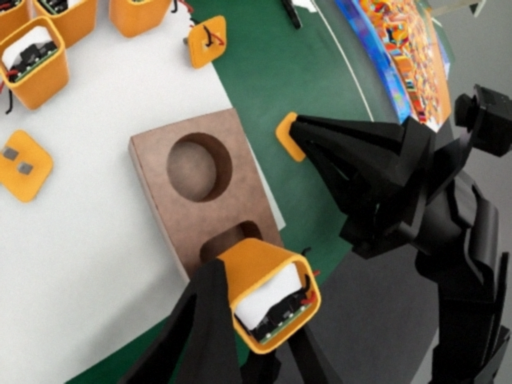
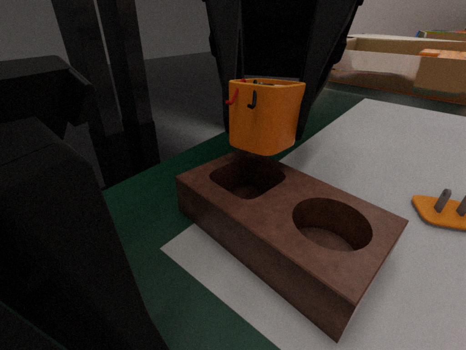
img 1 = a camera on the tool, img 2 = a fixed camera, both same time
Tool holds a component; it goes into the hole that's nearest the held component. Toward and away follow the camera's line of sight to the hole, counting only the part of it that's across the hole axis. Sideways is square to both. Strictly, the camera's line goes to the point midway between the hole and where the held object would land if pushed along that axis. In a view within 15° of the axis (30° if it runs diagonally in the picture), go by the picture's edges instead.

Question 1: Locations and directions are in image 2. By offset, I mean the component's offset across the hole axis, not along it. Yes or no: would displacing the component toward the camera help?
Yes
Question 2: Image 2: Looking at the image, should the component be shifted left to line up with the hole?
Yes
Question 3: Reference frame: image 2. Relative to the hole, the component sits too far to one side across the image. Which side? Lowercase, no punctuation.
right
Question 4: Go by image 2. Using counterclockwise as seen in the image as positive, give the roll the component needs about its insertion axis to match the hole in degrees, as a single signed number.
-7
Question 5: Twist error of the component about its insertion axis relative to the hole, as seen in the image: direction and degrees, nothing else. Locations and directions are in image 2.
counterclockwise 7°
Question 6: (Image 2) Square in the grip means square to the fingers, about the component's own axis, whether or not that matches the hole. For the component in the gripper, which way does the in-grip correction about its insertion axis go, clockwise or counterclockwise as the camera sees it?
counterclockwise
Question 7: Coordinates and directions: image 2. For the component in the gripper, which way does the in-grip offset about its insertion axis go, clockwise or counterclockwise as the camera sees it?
clockwise
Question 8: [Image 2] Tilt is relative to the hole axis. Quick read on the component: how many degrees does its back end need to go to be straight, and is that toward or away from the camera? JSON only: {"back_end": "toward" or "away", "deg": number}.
{"back_end": "toward", "deg": 7}
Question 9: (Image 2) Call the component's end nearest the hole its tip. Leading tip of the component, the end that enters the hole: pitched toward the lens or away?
Toward the lens
